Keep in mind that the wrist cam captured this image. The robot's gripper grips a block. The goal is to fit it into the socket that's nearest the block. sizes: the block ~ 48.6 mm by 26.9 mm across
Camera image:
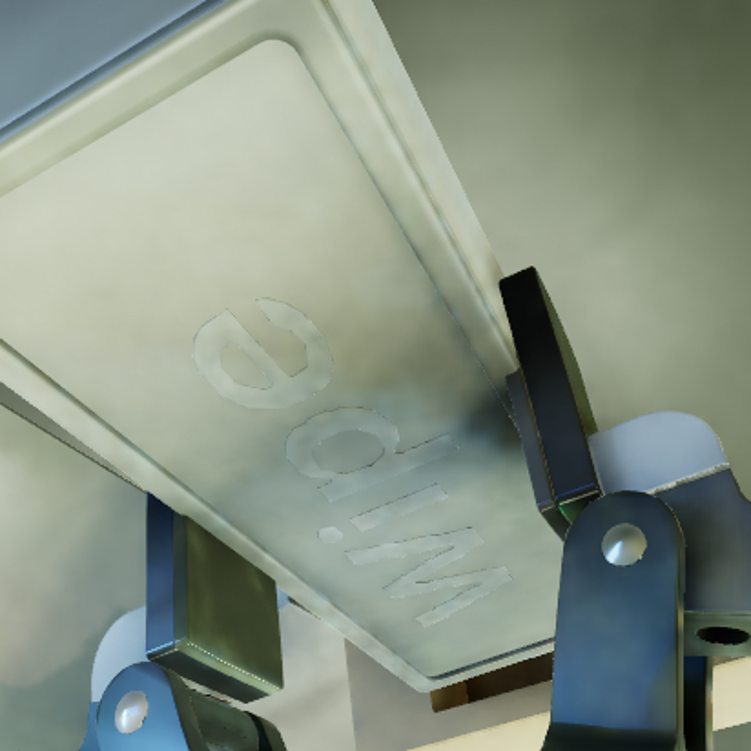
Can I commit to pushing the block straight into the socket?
Yes. It's lined up and straight, so push it straight in.

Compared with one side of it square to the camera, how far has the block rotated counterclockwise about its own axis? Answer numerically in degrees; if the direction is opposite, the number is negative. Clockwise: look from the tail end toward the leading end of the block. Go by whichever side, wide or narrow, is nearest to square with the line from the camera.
-23
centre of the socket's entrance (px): x=531, y=619
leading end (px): x=518, y=600
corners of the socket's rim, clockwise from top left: x=415, y=595, x=631, y=524, x=666, y=647, x=433, y=713
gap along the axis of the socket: 9 mm
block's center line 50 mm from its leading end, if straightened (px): x=419, y=478
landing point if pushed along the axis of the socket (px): x=531, y=617
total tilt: 2°
